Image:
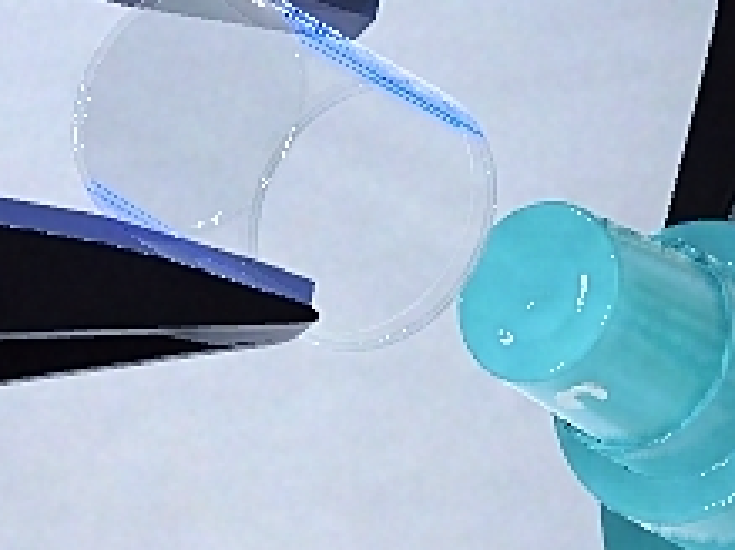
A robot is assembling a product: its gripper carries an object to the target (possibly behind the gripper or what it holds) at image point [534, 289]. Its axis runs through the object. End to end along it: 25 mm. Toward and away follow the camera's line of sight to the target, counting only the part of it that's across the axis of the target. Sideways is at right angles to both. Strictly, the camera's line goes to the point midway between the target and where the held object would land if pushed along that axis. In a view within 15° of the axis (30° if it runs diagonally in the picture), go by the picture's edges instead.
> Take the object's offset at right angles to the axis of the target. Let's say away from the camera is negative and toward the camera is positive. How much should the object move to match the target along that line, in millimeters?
-2.8 mm

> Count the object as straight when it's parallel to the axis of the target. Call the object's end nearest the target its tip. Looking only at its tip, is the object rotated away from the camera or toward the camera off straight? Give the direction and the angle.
Away from the camera, 3°

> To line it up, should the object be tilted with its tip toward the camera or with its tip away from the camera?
Tilt it 3° with its tip toward the camera.

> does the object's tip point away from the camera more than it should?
yes

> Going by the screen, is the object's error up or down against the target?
The error is down on the screen.

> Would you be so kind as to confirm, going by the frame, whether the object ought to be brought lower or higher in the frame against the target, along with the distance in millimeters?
Higher, 0.9 mm

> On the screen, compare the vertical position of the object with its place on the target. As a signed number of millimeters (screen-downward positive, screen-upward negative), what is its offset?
+0.9 mm
